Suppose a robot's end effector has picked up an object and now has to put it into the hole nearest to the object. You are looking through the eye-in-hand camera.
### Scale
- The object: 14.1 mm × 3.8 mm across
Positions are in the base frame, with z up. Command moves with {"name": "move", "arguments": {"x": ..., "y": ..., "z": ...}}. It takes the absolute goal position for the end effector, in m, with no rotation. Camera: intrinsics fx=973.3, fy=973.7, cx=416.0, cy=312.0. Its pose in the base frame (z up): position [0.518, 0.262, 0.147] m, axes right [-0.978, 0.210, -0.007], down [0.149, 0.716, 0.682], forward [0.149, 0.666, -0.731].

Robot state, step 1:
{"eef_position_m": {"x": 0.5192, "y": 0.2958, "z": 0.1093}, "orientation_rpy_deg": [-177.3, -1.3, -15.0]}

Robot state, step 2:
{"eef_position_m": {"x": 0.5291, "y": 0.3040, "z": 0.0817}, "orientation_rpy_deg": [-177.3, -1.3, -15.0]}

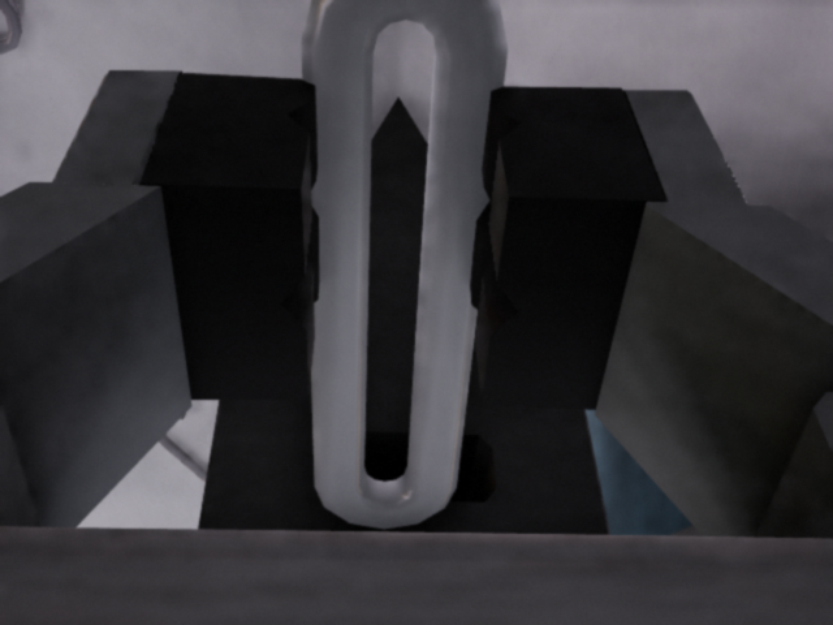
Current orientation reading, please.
[-177.3, -1.3, -15.0]
